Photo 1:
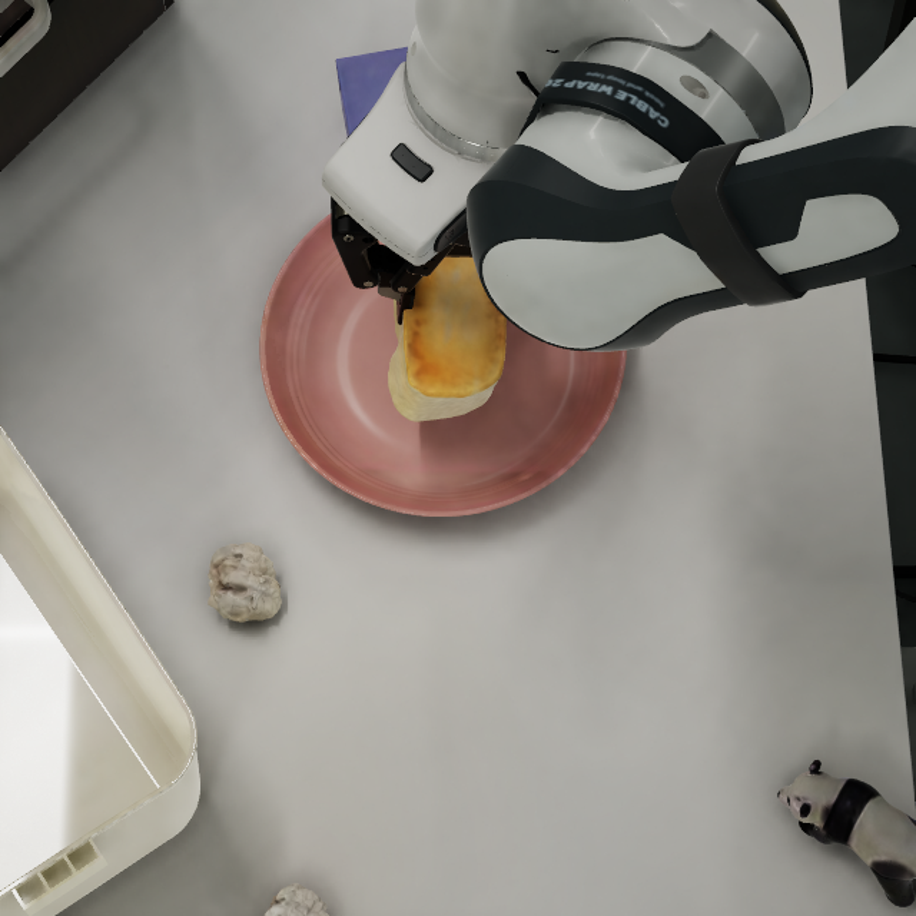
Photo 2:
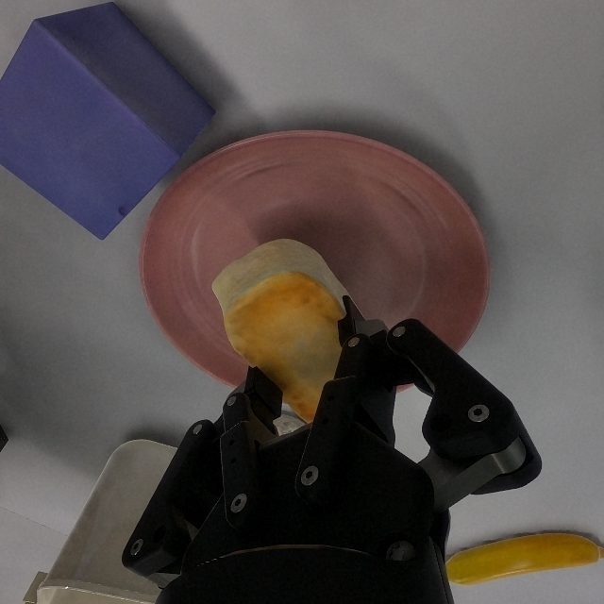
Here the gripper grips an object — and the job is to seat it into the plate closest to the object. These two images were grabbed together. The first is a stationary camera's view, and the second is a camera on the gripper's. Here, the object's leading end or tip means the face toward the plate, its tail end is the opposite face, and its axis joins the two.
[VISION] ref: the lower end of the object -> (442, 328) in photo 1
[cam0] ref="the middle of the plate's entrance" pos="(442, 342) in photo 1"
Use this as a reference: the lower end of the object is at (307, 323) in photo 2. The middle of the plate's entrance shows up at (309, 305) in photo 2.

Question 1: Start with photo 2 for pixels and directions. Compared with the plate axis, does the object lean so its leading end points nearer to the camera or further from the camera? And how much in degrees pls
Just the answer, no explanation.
Further, 6 deg
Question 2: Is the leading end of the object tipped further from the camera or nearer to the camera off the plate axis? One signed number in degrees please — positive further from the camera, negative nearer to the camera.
+6
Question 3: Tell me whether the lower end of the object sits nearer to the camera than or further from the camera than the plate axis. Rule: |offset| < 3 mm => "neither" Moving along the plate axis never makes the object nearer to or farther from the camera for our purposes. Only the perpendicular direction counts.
neither
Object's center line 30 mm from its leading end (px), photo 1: (450, 306)
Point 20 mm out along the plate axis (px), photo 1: (441, 328)
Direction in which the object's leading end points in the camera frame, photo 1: [-0.14, 0.35, 0.93]
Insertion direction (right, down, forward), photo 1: [0.03, 0.34, 0.94]
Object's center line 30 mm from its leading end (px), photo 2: (312, 361)
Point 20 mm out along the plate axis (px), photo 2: (307, 329)
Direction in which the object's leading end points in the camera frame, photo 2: [-0.07, -0.57, 0.82]
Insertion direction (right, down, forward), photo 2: [0.07, -0.65, 0.76]
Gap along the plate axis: 16 mm
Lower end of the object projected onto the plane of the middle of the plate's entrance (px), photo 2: (309, 304)
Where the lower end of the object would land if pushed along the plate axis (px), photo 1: (443, 340)
